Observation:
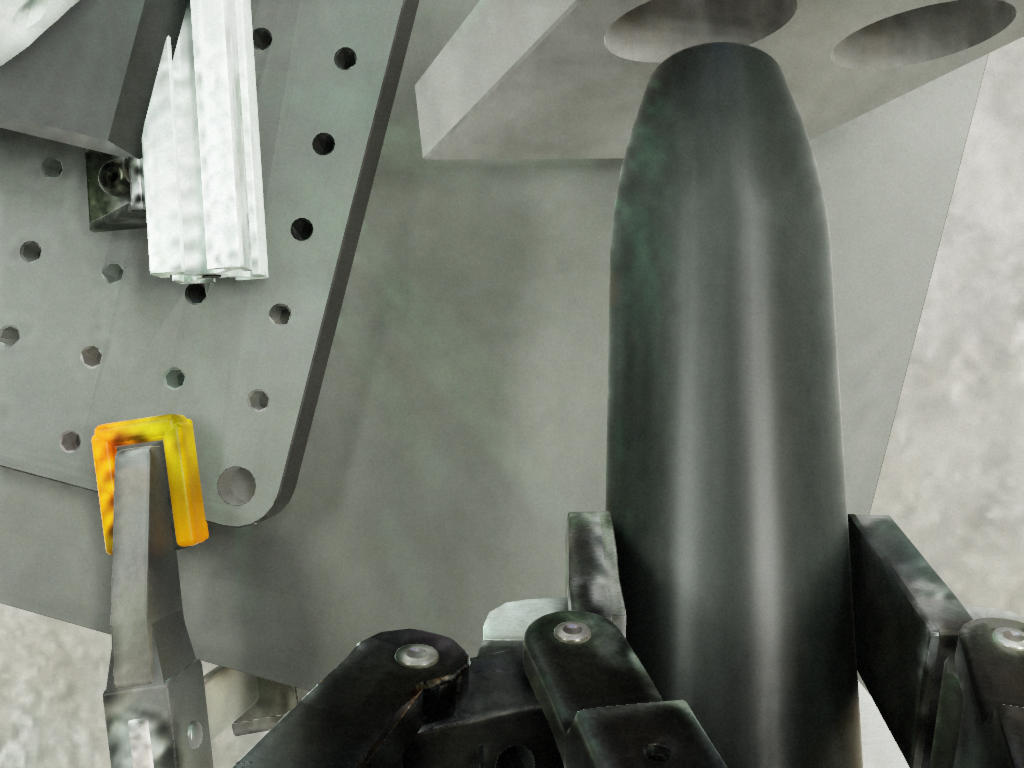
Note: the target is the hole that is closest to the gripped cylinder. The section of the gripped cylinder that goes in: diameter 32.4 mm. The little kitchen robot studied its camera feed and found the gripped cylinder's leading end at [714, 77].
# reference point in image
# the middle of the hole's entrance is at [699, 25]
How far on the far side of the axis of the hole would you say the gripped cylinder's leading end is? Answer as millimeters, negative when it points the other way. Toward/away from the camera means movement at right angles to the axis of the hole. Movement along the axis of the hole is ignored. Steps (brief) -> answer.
Leading end at [714, 77], hole at [699, 25]
Gap along the axis ≈ 8.5 mm
Pushed straight in, it lands at [708, 33]
Its miss has a component of 9.6 px away from the camera
Scale that way ≈ 1.92 px/mm
Offset = 9.6 / 1.92 = 5.0 mm
Answer: 5.0
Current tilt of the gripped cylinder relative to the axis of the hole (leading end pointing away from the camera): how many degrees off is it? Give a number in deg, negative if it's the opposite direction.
16
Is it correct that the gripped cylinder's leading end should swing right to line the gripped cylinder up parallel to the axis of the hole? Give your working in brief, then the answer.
Leading end at [714, 77]
50 mm back along its center line: [719, 322]
If it were straight, that would be at [746, 337]
The difference has a component of 24.4 px left
At about 5.63 px/mm, that's 24.4 / 5.63 = 4.3 mm
Its rear end leans asin(4.3 / 50) = 5° that way, so its leading end points right
Answer: No
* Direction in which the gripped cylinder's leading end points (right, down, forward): [0.04, -0.95, 0.30]
